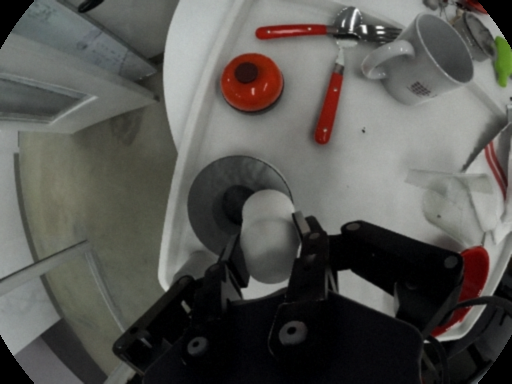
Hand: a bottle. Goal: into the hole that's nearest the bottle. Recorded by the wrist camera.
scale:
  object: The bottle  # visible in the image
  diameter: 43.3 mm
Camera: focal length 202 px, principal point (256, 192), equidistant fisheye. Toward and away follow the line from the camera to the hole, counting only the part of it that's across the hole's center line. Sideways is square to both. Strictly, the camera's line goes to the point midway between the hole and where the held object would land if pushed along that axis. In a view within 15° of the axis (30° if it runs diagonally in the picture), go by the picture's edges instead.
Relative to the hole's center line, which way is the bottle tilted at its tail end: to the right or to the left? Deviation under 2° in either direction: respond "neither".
right
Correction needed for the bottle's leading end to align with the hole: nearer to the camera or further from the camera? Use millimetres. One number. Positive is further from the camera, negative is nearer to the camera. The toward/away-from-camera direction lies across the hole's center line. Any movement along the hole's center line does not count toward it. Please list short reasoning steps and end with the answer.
Leading end at (268, 213), hole at (237, 211)
Gap along the axis ≈ 5.0 mm
Pushed straight in, it lands at (268, 212)
Its miss has a component of 15.5 px nearer to the camera
Scale that way ≈ 1.11 px/mm
Offset = 15.5 / 1.11 = 14.0 mm
Answer: 14.0
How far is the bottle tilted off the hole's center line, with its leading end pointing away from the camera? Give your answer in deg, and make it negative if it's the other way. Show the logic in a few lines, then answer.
Leading end at (268, 213)
50 mm back along its center line: (270, 248)
If it were straight, that would be at (262, 234)
The difference has a component of 9.3 px further from the camera
At about 1.55 px/mm, that's 9.3 / 1.55 = 6.0 mm
Its tail end leans asin(6.0 / 50) = 7° that way, so its leading end points nearer to the camera
Answer: -7
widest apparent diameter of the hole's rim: 53 px
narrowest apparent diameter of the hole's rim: 50 px
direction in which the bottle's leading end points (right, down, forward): [0.03, -0.33, 0.94]
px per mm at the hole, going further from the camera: 1.1
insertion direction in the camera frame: [0.13, -0.14, 0.98]
